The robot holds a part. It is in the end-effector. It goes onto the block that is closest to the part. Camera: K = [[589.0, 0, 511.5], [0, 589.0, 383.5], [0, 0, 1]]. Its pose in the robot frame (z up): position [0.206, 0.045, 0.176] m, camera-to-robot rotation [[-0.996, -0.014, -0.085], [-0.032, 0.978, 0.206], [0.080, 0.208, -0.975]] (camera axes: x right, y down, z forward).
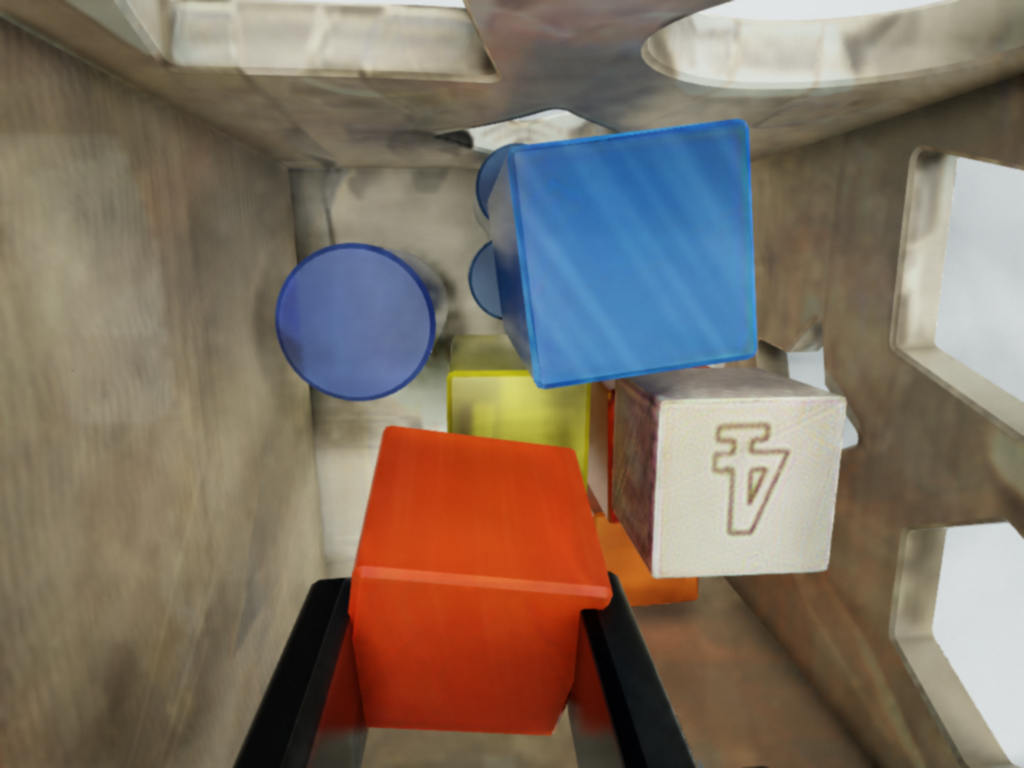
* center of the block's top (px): (519, 441)

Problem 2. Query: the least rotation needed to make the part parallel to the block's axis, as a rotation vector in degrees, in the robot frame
[18, 0, 0]

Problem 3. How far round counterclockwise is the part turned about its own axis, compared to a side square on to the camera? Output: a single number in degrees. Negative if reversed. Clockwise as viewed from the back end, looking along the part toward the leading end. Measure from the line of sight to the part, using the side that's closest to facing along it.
-10

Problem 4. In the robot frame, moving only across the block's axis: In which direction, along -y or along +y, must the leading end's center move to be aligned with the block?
-y
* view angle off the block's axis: 18 degrees

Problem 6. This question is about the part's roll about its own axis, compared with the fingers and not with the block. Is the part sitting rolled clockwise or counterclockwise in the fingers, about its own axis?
clockwise

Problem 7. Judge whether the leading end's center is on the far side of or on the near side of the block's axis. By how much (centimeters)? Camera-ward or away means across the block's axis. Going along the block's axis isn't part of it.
far side, 0.2 cm

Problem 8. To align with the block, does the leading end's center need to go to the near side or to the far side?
near side
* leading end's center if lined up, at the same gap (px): (532, 485)

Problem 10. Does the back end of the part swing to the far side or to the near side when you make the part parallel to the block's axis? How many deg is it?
near side, 18 degrees
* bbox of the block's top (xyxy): [445, 370, 593, 511]

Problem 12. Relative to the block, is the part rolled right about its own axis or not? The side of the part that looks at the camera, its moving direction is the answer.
yes

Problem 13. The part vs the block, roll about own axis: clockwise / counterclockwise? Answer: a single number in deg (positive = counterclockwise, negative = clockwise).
-10
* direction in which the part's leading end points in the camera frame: [-0.07, -0.50, 0.86]

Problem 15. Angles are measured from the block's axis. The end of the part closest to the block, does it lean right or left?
It leans right.

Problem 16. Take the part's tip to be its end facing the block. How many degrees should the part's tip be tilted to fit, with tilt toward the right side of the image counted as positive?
-3°
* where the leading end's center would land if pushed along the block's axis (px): (466, 459)
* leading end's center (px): (467, 507)

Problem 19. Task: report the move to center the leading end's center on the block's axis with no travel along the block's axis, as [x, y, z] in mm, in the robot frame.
[-10.2, -3.7, 0.0]
